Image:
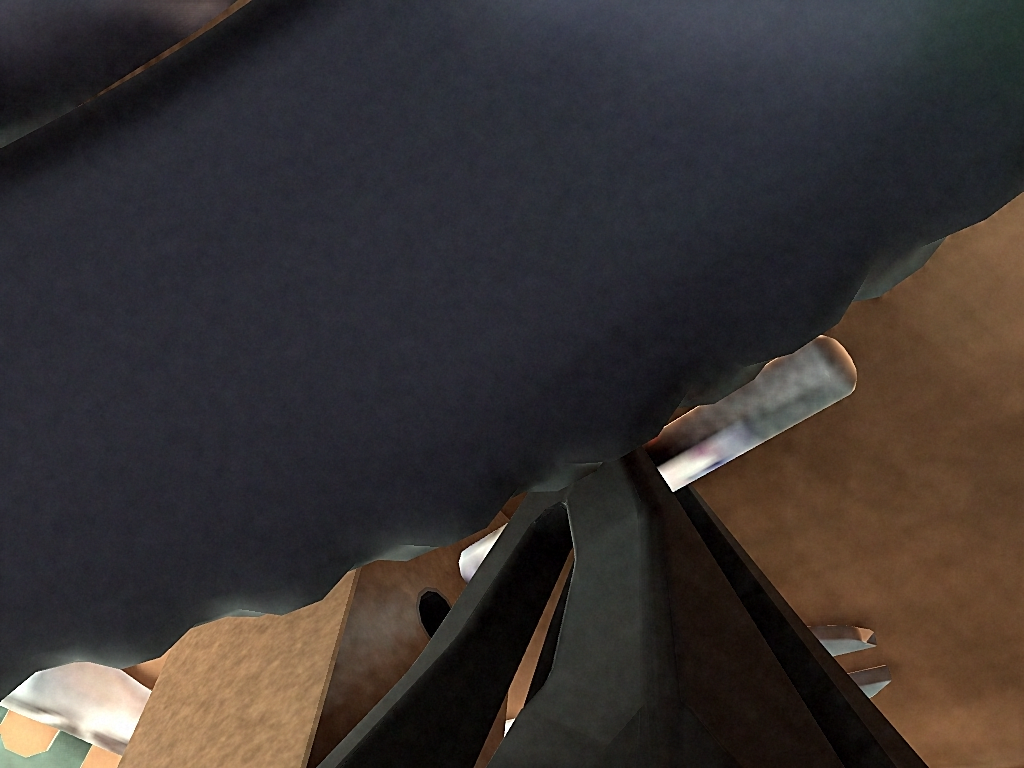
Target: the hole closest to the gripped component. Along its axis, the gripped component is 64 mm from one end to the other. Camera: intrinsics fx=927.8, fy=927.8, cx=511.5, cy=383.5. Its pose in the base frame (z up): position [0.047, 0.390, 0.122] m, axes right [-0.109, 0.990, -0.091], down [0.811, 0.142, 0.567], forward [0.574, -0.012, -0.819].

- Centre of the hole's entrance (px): (437, 617)
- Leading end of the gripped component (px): (474, 572)
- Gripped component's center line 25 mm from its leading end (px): (590, 504)
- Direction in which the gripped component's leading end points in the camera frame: [-0.64, 0.48, 0.61]
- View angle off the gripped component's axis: 45 degrees
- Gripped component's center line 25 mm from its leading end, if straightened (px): (615, 503)
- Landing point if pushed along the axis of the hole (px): (446, 586)
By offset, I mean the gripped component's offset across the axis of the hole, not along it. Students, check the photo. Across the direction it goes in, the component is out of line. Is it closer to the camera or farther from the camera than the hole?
Farther
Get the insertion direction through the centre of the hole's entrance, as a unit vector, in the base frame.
[0.69, -0.72, 0.00]
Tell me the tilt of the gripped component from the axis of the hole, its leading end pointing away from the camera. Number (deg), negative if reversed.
14
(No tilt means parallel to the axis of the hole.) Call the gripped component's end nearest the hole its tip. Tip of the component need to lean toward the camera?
Yes
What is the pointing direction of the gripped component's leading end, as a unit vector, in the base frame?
[0.81, -0.57, -0.17]
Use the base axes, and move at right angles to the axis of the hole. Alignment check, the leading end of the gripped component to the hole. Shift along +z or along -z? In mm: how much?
6.5 mm +z
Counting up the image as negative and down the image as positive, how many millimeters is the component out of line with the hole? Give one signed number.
-3.6 mm
